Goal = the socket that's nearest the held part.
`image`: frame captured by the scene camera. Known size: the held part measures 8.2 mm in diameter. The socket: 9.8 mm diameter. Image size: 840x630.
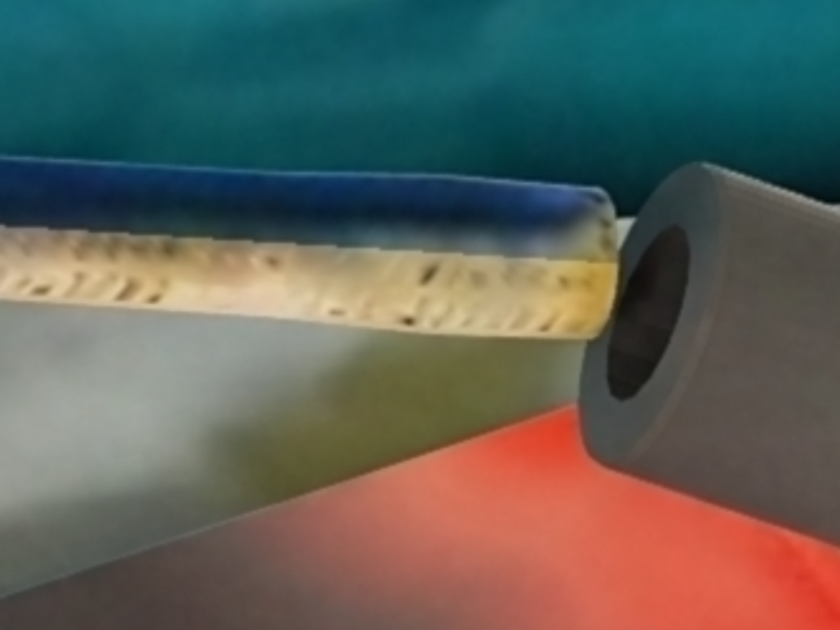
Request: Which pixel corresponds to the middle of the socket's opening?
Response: (647, 313)

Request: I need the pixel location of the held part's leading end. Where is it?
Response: (595, 263)

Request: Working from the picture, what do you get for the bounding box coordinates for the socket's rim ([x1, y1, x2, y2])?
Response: [606, 226, 689, 400]

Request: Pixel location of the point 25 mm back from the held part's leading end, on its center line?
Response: (138, 235)

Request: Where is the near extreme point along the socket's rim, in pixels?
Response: (677, 323)

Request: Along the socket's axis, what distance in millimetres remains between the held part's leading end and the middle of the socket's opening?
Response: 4.1 mm

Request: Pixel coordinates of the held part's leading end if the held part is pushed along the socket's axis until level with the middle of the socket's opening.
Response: (665, 288)

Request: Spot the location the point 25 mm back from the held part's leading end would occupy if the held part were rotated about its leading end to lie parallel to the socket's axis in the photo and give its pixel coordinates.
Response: (165, 114)

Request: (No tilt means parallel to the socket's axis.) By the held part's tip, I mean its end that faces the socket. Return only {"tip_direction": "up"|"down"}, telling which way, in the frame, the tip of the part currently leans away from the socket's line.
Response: {"tip_direction": "up"}

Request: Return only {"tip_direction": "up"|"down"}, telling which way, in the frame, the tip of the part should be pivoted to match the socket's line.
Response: {"tip_direction": "down"}

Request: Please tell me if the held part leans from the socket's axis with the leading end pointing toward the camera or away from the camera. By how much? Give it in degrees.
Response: toward, 0.6°

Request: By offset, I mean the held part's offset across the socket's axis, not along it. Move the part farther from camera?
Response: Yes

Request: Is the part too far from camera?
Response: No

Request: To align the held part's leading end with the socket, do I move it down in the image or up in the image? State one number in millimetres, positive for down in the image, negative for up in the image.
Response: 1.5

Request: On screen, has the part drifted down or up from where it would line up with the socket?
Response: Up
